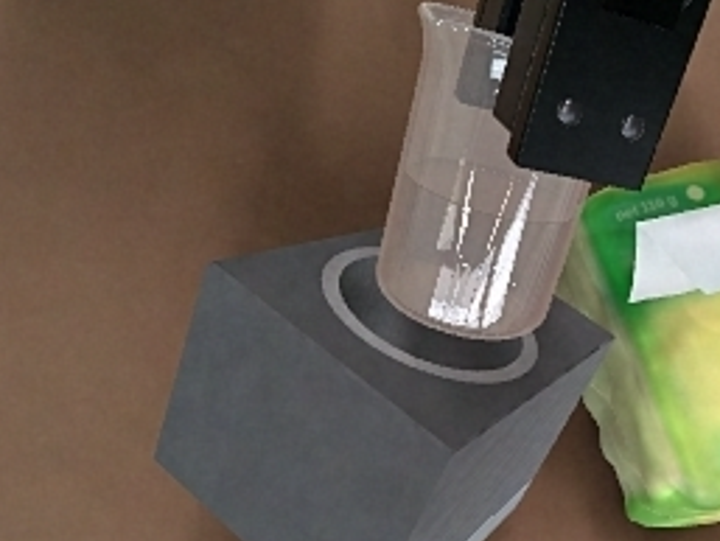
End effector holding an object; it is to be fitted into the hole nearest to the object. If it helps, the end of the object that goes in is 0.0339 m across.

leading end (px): [459, 302]
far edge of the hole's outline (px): [452, 272]
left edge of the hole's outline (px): [343, 268]
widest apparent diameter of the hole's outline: 197 px
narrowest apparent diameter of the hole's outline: 92 px
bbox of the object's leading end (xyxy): [377, 266, 537, 345]
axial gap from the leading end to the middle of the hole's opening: 4 mm
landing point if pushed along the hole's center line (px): [452, 317]
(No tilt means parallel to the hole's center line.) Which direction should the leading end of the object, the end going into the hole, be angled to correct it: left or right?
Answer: left
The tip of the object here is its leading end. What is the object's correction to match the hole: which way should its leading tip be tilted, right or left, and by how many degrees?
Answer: Left, 8 degrees
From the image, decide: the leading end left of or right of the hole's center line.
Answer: right
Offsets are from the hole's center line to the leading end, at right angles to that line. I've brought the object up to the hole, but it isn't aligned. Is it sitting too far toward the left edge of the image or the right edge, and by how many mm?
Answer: The right edge, 4 mm
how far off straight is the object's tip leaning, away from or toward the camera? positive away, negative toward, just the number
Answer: -2°
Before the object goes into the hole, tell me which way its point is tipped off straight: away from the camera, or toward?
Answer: Toward
